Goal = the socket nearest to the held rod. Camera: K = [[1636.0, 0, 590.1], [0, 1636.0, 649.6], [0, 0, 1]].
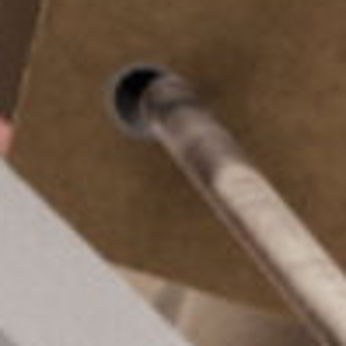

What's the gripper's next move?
Tilt the held rod's tail end 25 deg to the left and 5 deg toward the viewer, pivoting on its leading end. Move the held rod 0.2 cm to the left and 0.1 cm away from the viewer. Then slide it straight in.
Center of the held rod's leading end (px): (165,102)
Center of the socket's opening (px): (147,101)
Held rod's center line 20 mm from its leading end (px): (232,184)
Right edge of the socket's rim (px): (181,109)
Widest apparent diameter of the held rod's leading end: 54 px
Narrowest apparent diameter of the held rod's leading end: 47 px
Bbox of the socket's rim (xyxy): [114, 69, 181, 134]
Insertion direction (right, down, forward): [-0.16, -0.61, 0.78]
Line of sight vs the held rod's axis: 35 deg
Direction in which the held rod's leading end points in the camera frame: [-0.53, -0.66, 0.53]
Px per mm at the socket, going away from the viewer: 7.8
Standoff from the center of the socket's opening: 0.3 cm
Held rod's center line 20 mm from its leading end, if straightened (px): (158,162)
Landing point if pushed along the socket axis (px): (166,94)
